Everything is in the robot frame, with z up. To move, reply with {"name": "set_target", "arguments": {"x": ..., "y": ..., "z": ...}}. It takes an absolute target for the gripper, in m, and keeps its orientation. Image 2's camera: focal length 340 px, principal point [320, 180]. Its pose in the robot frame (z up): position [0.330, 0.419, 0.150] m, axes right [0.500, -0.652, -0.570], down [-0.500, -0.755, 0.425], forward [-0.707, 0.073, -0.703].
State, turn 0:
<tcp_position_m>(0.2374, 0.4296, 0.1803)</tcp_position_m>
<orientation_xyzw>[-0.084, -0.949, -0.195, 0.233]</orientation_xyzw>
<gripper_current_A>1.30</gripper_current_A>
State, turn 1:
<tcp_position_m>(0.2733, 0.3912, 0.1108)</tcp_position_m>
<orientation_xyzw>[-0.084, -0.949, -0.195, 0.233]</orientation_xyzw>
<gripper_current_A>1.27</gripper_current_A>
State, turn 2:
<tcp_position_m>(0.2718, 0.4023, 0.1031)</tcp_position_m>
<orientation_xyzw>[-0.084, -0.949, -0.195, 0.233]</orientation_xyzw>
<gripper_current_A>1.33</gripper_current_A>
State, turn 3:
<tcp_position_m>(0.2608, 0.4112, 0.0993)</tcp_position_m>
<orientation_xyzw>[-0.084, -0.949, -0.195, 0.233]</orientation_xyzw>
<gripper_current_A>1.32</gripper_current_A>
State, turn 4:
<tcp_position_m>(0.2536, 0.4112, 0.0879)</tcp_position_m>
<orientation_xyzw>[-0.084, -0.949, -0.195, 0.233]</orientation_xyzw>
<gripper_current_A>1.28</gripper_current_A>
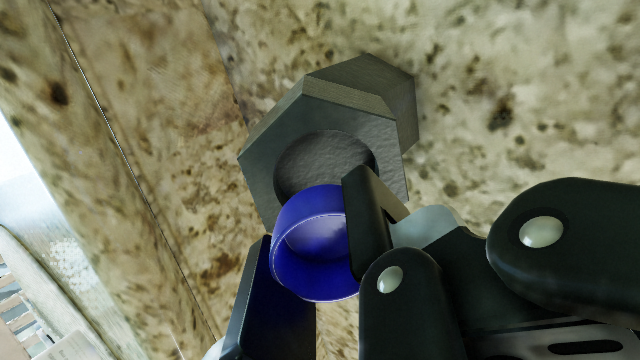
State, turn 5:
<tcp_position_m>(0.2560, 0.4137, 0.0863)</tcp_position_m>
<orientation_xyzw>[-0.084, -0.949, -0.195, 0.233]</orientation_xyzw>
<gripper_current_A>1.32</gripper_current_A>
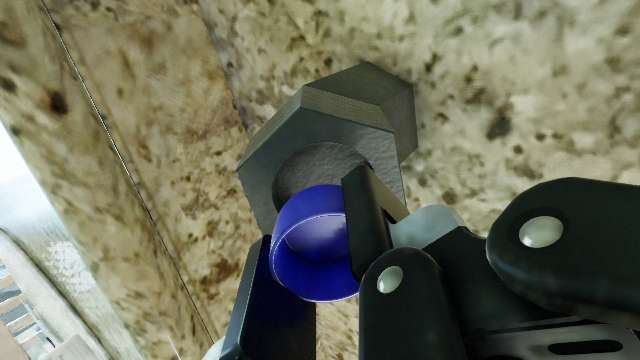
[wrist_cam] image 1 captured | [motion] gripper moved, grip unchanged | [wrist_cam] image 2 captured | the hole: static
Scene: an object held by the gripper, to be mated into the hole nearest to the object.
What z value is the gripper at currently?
0.0863 m
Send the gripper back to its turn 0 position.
{"name": "set_target", "arguments": {"x": 0.2374, "y": 0.4296, "z": 0.1803}}
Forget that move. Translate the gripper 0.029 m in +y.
{"name": "set_target", "arguments": {"x": 0.2560, "y": 0.4427, "z": 0.0863}}
